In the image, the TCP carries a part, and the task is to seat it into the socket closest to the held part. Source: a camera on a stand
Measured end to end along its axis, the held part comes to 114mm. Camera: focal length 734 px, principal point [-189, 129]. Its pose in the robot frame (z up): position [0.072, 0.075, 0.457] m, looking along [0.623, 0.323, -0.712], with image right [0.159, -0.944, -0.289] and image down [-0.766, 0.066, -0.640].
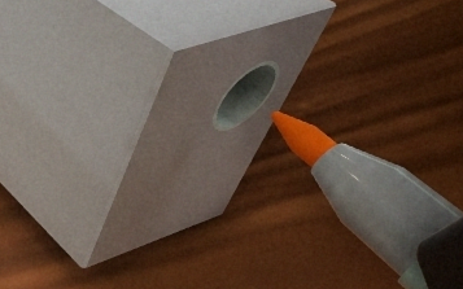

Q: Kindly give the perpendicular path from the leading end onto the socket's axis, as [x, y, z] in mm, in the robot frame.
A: [3.4, -4.7, -8.2]
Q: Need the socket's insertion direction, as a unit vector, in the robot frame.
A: [0.81, 0.58, 0.00]
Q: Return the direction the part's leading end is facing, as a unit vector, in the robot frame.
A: [0.81, 0.56, 0.16]
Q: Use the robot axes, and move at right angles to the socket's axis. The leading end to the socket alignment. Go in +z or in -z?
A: -z
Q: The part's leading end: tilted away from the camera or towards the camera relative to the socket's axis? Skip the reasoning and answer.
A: Towards
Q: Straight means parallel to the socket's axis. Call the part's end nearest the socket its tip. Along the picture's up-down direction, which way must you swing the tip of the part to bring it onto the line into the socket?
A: Downward
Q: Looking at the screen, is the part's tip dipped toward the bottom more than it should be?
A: No
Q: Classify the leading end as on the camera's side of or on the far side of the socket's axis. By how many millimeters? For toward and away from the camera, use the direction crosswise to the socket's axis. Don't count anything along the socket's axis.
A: Camera's side, 10.0 mm
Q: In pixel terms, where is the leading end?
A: [271, 112]
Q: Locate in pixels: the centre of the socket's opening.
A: [246, 96]
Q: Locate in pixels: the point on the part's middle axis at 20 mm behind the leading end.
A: [395, 214]
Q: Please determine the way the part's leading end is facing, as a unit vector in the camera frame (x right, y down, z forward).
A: [-0.45, -0.69, 0.57]
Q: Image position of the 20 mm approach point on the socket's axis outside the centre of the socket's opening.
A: [361, 173]
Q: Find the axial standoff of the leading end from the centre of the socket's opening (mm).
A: 8.8 mm
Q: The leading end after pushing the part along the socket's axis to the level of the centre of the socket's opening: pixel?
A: [223, 80]
